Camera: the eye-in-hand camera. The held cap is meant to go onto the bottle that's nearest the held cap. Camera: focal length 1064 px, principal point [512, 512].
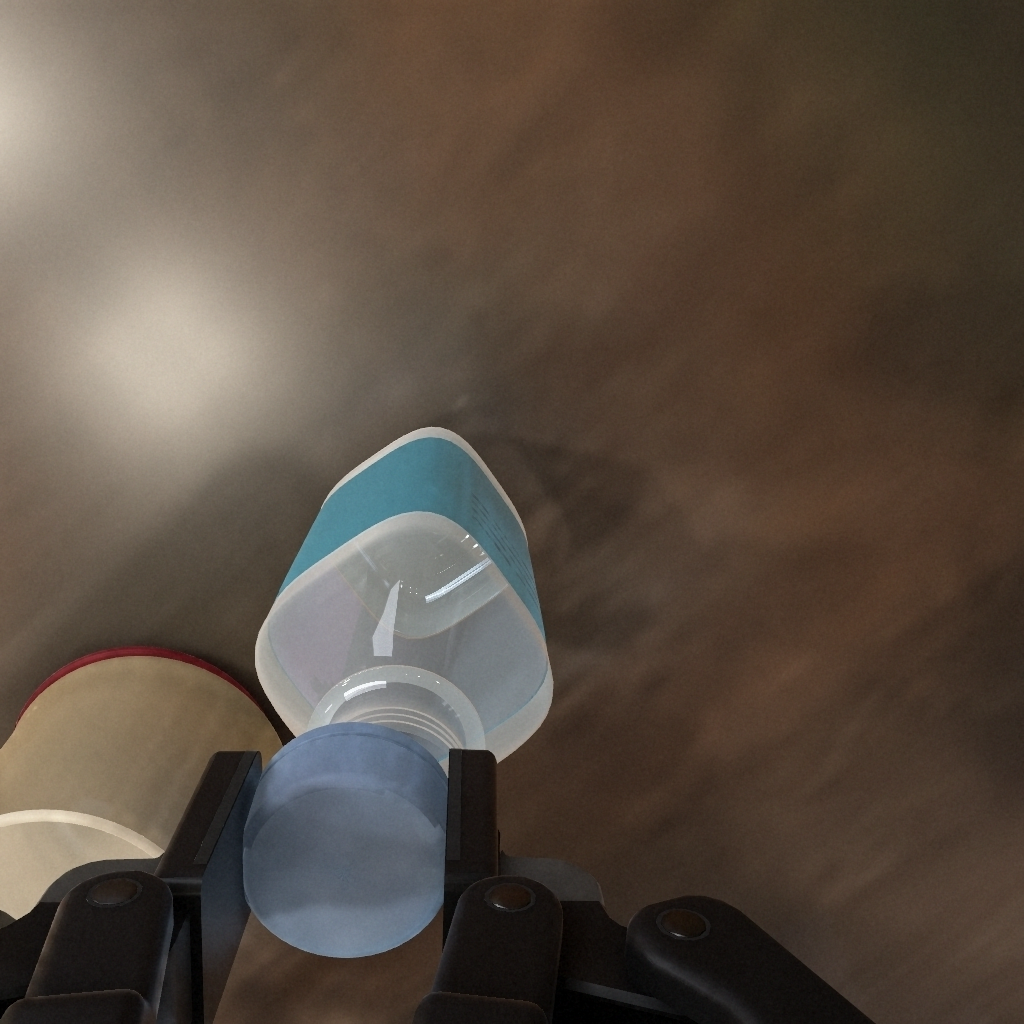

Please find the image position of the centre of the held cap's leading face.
[355, 810]

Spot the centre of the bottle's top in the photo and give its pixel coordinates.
[389, 798]

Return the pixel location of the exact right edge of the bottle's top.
[470, 809]

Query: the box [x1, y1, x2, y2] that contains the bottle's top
[306, 723, 470, 869]

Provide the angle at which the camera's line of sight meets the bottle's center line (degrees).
31.2

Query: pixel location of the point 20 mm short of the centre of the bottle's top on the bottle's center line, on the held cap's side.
[379, 871]

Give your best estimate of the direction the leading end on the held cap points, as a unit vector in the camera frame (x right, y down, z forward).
[-0.05, -0.29, 0.96]

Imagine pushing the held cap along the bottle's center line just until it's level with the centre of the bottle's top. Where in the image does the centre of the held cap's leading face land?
[360, 778]

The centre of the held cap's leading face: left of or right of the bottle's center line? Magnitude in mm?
5.0 mm left

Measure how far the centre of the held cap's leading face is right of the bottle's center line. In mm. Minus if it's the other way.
-5.0

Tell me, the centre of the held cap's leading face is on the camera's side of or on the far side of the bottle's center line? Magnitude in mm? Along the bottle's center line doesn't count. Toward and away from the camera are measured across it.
2.8 mm to the camera's side

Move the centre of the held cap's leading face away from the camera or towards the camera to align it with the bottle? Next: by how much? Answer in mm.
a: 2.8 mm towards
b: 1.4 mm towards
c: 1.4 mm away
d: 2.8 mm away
d

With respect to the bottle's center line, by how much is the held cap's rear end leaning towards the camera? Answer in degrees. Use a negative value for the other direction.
-0.7
